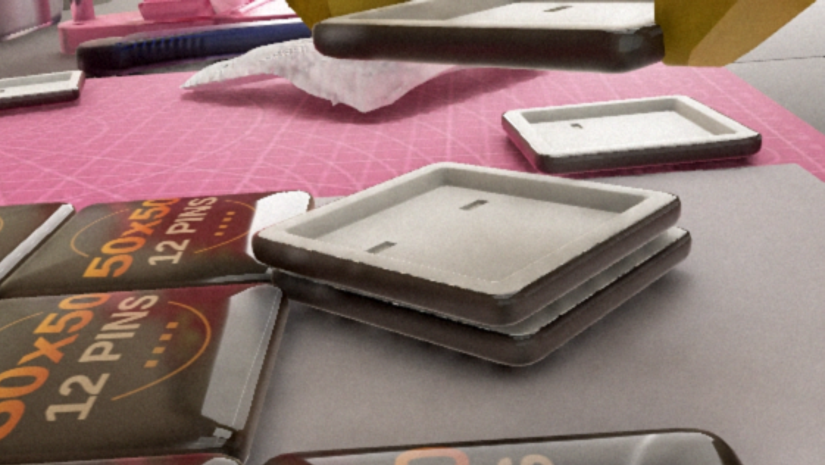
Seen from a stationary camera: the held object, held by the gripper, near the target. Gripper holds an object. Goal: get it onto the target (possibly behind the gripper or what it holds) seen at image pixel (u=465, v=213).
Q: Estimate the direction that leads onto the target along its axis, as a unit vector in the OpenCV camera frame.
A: [0.09, 0.93, 0.35]
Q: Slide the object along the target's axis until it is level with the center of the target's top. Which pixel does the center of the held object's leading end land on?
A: [559, 220]
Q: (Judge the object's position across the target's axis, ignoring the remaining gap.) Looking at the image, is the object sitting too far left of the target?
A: No
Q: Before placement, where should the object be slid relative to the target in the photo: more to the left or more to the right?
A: It should be slid more to the left.
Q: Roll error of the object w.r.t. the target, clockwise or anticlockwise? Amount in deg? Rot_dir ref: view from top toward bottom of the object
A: 0 degrees
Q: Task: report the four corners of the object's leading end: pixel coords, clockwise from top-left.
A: [321, 67], [513, 18], [793, 22], [627, 87]
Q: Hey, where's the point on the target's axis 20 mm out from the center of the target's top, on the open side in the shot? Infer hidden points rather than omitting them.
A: [459, 86]
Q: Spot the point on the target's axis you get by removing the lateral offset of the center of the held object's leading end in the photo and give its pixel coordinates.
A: [457, 46]
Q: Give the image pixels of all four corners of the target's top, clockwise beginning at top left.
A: [237, 234], [438, 157], [693, 192], [506, 302]
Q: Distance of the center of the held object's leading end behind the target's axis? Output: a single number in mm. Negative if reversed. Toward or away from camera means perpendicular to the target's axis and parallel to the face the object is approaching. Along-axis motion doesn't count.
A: -5
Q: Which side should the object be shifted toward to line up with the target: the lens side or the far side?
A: the far side
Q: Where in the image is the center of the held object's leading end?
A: [557, 44]
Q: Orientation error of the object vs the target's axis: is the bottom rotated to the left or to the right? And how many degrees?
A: 0 degrees
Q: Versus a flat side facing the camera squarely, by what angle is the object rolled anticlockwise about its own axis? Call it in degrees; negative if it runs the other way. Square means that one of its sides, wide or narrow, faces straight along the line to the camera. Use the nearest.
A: -32
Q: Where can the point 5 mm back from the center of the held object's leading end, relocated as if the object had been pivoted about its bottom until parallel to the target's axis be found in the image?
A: [556, 8]
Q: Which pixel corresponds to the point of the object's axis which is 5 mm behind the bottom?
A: [556, 8]
